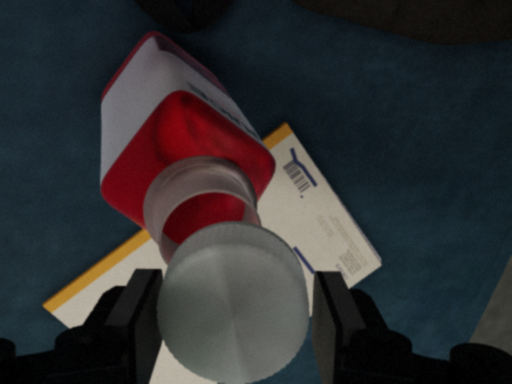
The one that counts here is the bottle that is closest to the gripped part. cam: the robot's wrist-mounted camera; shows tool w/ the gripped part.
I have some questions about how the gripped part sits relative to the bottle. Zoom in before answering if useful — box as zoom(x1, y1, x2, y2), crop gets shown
zoom(90, 84, 390, 384)
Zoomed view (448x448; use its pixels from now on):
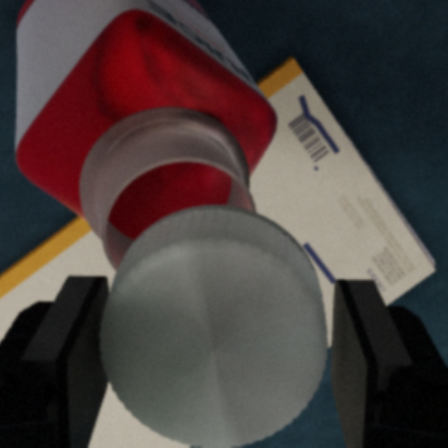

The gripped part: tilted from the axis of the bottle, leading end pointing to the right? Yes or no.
yes

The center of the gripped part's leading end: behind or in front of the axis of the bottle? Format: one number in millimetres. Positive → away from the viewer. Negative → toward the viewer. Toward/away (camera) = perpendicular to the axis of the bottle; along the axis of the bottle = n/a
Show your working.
Leading end at (217, 304), bottle at (181, 229)
Gap along the axis ≈ 23.8 mm
Pushed straight on, it lands at (194, 242)
Its miss has a component of 16.4 px away from the viewer
Scale that way ≈ 3.89 px/mm
Offset = 16.4 / 3.89 = 4.2 mm
Final answer: 4.2

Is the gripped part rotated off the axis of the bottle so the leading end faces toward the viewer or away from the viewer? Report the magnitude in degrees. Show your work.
Leading end at (217, 304)
10 mm back along its center line: (216, 327)
If it were straight, that would be at (229, 336)
The difference has a component of 10.8 px toward the viewer
At about 4.3 px/mm, that's 10.8 / 4.3 = 2.5 mm
Its tail end leans asin(2.5 / 10) = 14° that way, so its leading end points away from the viewer
Final answer: away, 14°

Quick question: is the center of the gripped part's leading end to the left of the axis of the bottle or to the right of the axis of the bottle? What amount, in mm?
right, 1.7 mm

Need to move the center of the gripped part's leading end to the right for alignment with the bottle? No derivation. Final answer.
no

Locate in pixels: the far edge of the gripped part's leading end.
(245, 396)

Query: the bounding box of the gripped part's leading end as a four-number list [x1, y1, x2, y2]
[112, 204, 321, 399]

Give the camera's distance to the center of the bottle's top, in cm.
18.2 cm

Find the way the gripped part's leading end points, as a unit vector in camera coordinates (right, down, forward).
[-0.01, -0.25, 0.97]

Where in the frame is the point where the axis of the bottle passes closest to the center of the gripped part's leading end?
(203, 291)
